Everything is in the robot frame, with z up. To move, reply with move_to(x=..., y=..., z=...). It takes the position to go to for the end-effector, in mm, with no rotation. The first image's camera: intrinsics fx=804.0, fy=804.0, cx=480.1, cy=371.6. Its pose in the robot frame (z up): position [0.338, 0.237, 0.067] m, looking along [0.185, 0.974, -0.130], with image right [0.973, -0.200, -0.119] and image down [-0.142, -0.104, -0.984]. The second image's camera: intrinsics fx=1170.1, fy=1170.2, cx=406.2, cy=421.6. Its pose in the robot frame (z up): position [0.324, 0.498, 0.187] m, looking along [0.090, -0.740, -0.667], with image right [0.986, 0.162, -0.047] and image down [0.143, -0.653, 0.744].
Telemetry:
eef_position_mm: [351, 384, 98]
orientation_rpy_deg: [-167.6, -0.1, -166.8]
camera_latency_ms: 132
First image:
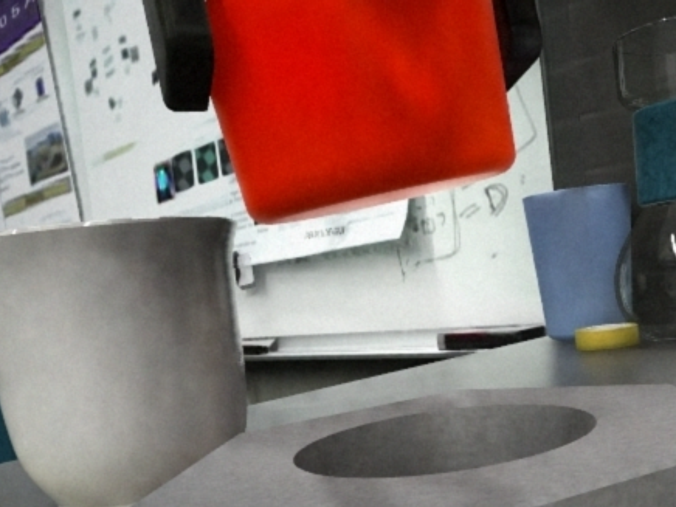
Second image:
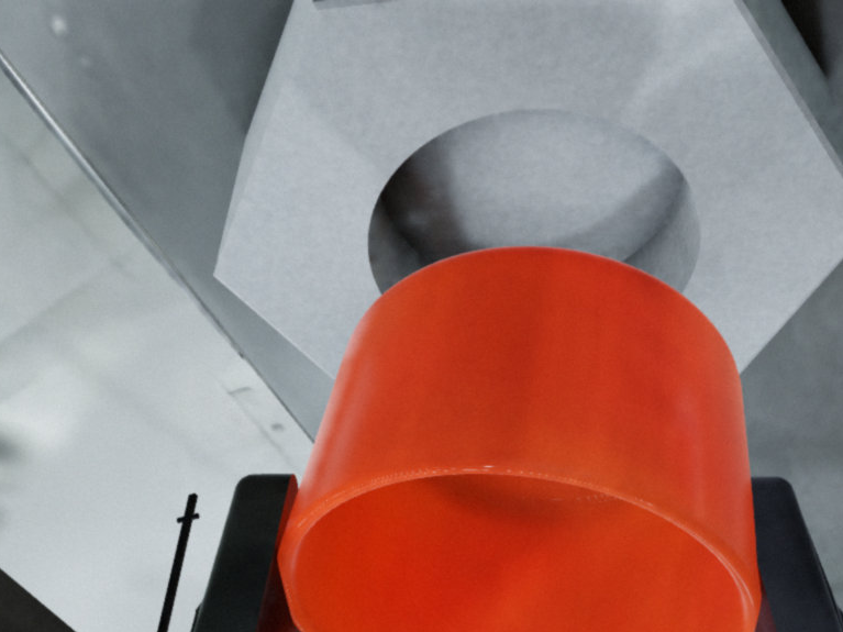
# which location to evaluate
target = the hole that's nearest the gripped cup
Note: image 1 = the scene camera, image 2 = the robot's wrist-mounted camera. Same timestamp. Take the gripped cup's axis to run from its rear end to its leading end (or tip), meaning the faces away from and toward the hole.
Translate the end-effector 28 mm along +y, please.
move_to(x=351, y=412, z=98)
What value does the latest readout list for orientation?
[-167.6, -0.1, -166.8]
